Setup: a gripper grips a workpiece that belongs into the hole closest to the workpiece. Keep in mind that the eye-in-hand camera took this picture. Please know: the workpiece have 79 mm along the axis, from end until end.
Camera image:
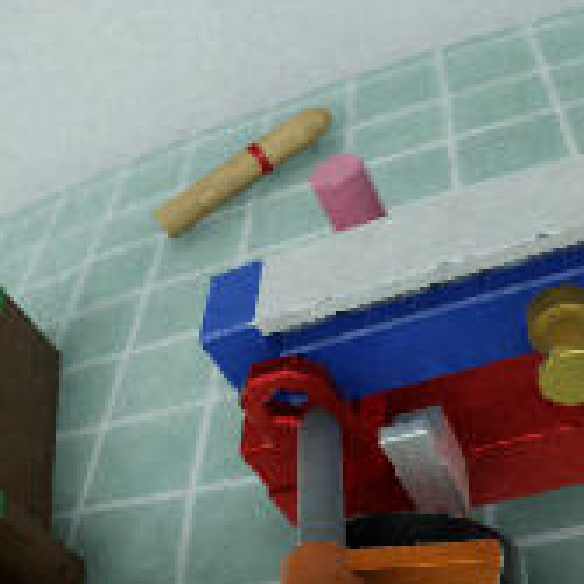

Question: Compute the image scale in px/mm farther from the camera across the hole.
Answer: 3.3
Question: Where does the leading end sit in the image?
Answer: [318, 414]
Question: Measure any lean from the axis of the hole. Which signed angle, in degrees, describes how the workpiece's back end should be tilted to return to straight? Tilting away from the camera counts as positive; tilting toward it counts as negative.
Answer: +8°
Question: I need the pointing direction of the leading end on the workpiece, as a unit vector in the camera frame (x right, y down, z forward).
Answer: [-0.03, -0.66, 0.75]
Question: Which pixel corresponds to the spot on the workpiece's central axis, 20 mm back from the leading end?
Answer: [320, 489]
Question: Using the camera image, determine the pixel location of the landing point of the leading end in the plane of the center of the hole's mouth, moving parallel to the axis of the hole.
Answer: [318, 408]
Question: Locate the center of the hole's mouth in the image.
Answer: [289, 407]
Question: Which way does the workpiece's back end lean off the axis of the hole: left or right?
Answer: right
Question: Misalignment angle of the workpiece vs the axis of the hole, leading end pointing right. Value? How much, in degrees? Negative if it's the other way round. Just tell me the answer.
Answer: -3
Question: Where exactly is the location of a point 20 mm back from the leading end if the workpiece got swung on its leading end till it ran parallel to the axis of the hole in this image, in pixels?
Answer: [313, 498]
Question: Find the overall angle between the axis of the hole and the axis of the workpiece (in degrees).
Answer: 9
